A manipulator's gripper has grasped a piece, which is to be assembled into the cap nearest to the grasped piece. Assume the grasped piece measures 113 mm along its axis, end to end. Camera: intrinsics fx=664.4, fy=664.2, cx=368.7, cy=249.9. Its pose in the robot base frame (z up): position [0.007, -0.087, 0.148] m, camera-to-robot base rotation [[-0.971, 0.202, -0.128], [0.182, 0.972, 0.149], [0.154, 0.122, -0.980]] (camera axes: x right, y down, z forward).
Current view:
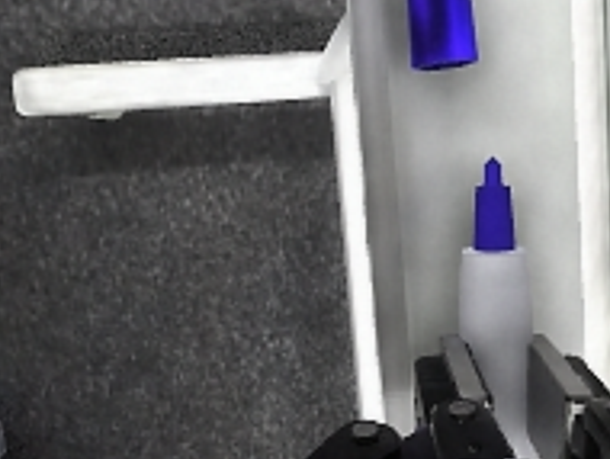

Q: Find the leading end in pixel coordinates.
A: (492, 156)

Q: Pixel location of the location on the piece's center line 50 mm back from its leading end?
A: (496, 362)

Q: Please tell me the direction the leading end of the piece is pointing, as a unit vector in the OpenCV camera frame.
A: [-0.05, -0.99, -0.14]

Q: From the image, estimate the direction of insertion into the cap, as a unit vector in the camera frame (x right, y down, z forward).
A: [-0.11, -0.98, -0.14]

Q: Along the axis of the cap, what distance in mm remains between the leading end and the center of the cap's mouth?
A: 21.6 mm

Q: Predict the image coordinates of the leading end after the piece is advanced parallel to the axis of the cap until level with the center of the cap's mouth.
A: (484, 61)

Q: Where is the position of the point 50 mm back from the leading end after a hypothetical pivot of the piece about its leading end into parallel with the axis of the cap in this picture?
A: (510, 361)

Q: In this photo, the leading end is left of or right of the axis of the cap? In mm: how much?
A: right, 8.9 mm

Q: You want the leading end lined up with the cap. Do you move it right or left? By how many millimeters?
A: left, 8.9 mm

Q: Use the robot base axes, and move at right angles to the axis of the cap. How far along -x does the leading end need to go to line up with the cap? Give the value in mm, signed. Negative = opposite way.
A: -8.9

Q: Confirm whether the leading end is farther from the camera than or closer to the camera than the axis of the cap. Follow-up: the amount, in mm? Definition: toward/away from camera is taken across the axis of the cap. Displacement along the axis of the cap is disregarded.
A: Unclear from this view: somewhere between 8.0 mm closer and 17.0 mm farther. A closer look or another angle would help.

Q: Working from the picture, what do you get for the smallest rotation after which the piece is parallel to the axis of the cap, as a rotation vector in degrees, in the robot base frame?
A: [1, 0, 4]

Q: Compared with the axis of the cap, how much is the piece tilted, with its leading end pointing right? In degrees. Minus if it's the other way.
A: 4

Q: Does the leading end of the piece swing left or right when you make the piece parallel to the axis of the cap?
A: left

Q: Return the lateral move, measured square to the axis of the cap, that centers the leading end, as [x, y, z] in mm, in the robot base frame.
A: [8.9, -0.6, -1.3]

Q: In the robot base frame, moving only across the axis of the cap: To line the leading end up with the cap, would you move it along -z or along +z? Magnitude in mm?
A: Hard to tell from this view: probably between 4.0 mm -z and 6.0 mm +z. A closer look or another angle would help.

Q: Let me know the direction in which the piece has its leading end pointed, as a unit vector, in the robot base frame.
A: [-0.13, -0.99, 0.01]

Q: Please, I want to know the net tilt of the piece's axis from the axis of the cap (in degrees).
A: 4°
